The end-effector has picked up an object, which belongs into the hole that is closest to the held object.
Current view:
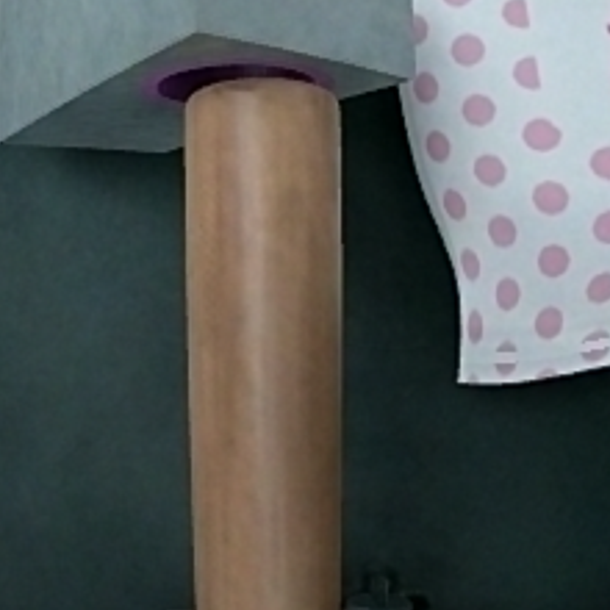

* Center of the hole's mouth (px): [236, 86]
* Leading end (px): [261, 95]
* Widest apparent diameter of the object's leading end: 151 px
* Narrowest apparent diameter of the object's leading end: 39 px
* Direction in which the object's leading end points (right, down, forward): [-0.01, -0.98, -0.18]
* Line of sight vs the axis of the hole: 75°
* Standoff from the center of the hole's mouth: 0.0025 m
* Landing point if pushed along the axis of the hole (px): [261, 81]
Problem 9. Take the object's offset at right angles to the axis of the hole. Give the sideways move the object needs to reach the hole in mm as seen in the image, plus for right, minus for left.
-4.2 mm
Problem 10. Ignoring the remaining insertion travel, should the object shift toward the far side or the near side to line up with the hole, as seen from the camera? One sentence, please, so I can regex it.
It should shift toward the far side.
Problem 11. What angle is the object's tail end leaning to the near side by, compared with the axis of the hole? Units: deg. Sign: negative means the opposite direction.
1
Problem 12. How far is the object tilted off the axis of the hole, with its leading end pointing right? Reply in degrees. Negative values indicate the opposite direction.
1
